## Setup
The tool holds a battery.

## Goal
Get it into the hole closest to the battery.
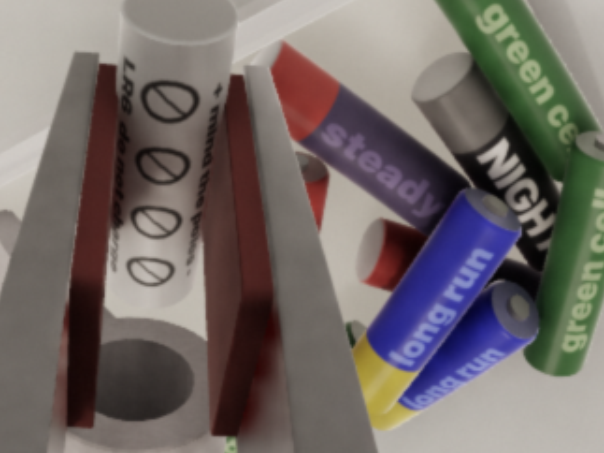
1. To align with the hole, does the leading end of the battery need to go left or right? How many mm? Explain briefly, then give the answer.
Leading end at (149, 282), hole at (133, 378)
Gap along the axis ≈ 16.4 mm
Pushed straight in, it lands at (145, 360)
Its miss has a component of 11.1 px right
Scale that way ≈ 6.07 px/mm
Offset = 11.1 / 6.07 = 1.8 mm
Final answer: left, 1.8 mm
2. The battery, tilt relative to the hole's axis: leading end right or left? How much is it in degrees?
left, 2°
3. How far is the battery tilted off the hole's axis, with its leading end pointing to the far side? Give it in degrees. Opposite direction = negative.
14
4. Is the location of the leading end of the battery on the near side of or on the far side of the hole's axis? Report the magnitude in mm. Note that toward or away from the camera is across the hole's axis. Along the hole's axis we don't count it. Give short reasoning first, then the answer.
Leading end at (149, 282), hole at (133, 378)
Gap along the axis ≈ 16.4 mm
Pushed straight in, it lands at (145, 360)
Its miss has a component of 17.7 px to the far side
Scale that way ≈ 4.04 px/mm
Offset = 17.7 / 4.04 = 4.4 mm
Final answer: far side, 4.4 mm
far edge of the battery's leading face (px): (150, 251)
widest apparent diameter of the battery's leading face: 82 px
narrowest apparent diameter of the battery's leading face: 63 px
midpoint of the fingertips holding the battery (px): (164, 138)
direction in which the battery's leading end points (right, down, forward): [-0.07, 0.74, 0.67]
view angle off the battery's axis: 39°
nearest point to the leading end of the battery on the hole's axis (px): (136, 298)
